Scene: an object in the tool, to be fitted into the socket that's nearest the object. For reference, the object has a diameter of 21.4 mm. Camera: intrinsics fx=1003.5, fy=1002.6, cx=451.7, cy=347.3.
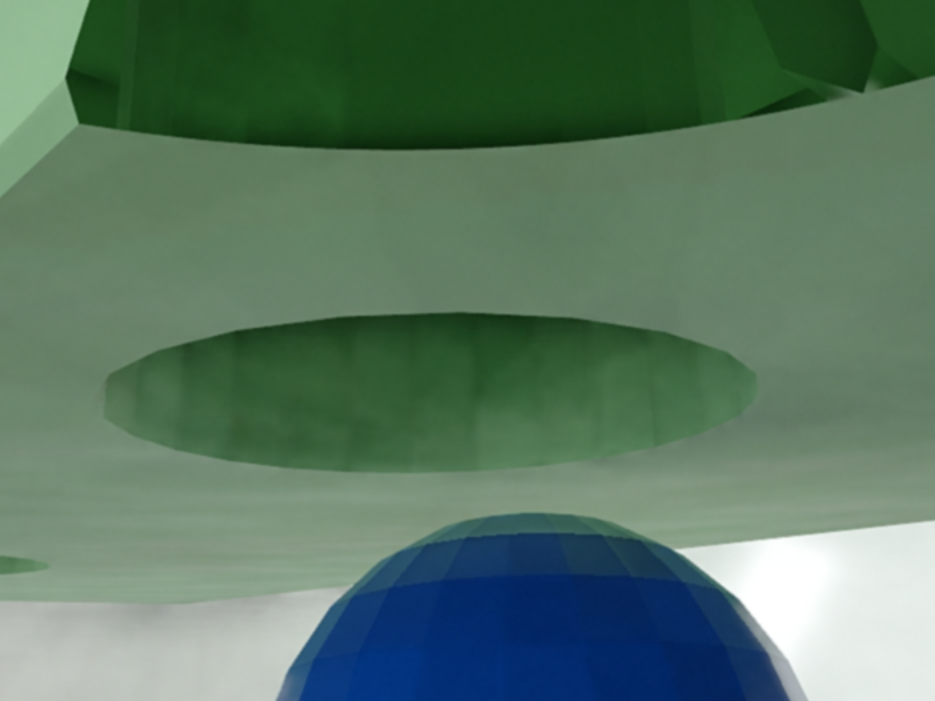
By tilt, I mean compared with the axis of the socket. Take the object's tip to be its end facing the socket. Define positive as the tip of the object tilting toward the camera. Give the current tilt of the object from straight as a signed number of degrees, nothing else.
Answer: -7

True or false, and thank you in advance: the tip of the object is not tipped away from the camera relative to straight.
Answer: False

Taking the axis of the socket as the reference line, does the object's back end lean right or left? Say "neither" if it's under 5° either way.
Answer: neither

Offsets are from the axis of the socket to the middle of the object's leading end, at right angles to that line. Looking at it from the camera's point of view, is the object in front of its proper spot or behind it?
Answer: behind
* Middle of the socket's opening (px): [430, 416]
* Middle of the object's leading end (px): [527, 521]
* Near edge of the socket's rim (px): [405, 312]
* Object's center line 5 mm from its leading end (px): [532, 646]
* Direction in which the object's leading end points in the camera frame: [-0.01, -0.91, 0.41]
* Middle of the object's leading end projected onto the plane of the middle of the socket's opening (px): [524, 445]
